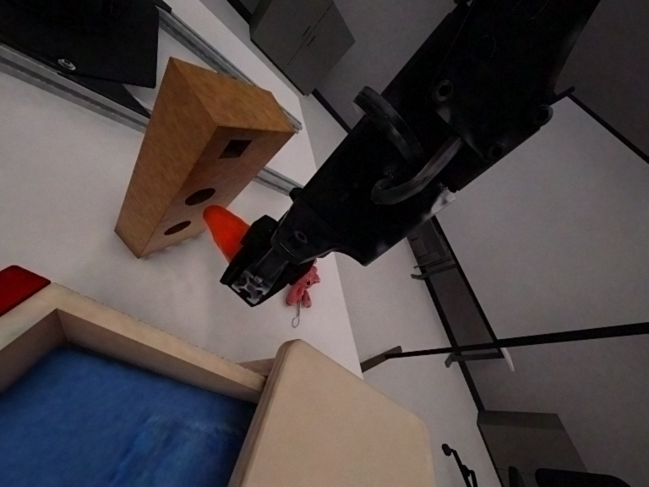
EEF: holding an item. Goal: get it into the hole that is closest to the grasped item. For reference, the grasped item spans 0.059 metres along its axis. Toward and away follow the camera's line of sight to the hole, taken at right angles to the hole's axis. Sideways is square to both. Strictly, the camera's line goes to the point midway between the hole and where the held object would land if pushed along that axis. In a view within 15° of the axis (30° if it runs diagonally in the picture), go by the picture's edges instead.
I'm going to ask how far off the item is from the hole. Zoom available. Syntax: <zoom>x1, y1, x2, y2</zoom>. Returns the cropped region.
<zoom>150, 180, 250, 280</zoom>
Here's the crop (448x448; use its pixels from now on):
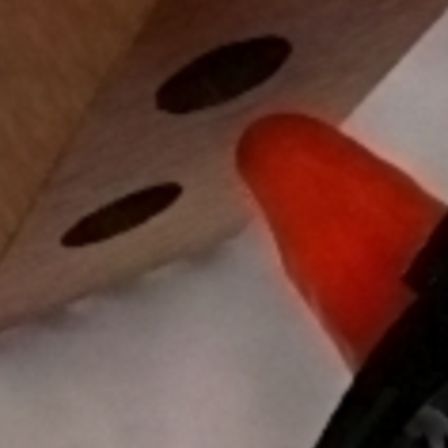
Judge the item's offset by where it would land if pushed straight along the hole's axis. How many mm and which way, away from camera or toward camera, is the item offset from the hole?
4 mm away from the camera.
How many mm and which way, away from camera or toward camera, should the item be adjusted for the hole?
4 mm toward the camera.
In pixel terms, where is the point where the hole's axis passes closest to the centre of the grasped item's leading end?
[256, 115]
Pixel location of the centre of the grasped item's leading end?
[257, 123]
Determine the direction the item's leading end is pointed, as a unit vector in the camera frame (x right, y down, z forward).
[-0.67, -0.74, -0.06]
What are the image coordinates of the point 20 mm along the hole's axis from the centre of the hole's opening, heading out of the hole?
[319, 199]
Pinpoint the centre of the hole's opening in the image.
[226, 74]
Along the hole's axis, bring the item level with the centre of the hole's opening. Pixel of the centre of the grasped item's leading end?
[228, 84]
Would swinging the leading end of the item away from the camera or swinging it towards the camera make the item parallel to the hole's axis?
Towards
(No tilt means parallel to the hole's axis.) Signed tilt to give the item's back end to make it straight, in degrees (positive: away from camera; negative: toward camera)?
+7°
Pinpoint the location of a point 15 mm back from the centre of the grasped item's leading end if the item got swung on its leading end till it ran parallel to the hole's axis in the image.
[324, 213]
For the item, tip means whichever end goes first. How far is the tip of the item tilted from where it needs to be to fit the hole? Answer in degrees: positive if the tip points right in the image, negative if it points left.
-7°
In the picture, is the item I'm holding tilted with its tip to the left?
Yes
